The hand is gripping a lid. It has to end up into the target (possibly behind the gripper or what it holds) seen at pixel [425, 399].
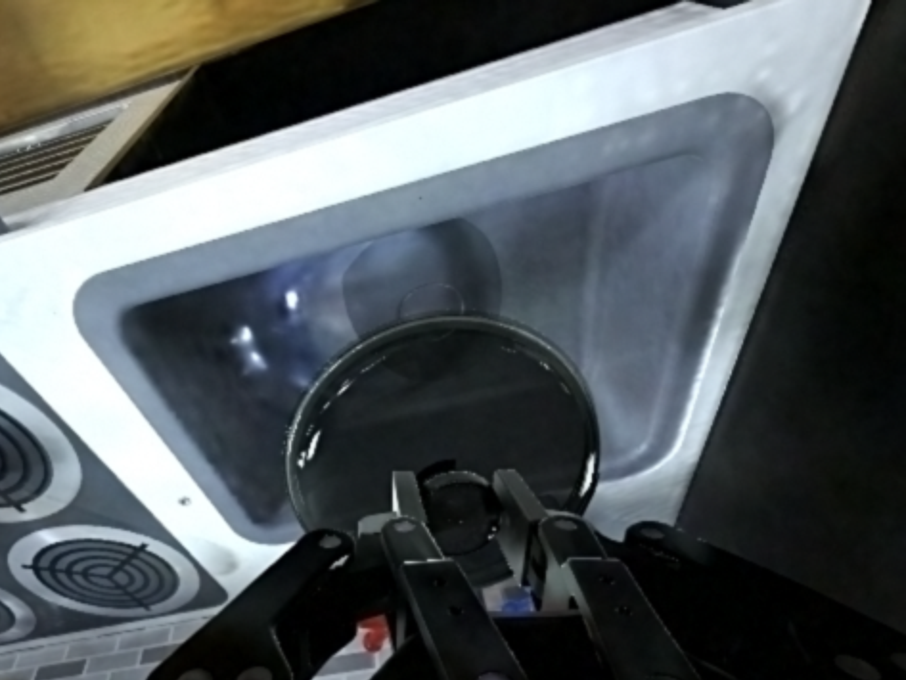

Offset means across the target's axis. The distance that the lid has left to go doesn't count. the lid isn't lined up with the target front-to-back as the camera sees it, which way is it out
forward, toward the camera
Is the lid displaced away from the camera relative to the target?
No
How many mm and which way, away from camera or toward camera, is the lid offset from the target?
9.8 mm toward the camera.
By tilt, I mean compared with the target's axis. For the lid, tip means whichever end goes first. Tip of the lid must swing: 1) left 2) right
2
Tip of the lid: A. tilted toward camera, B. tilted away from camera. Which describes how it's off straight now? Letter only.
B
